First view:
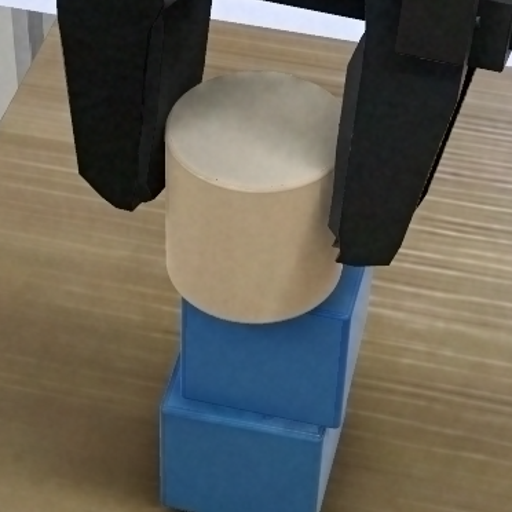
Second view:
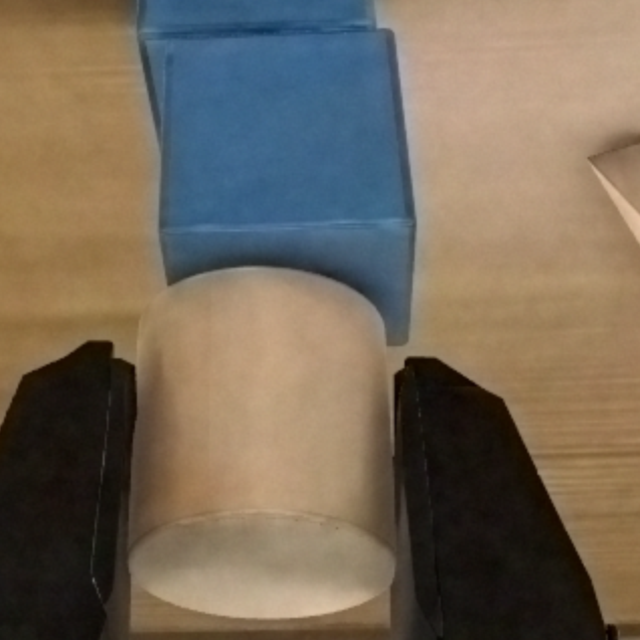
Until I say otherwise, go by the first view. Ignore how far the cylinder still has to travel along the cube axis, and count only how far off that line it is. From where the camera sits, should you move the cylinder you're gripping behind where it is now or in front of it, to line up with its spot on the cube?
Behind

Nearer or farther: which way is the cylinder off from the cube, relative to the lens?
Nearer

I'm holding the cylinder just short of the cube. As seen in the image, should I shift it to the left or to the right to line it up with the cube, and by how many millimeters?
To the right, 4.8 mm

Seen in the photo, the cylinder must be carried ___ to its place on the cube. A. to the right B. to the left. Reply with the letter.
A

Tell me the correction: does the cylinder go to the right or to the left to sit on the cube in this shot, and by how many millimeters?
To the right, 4.8 millimeters
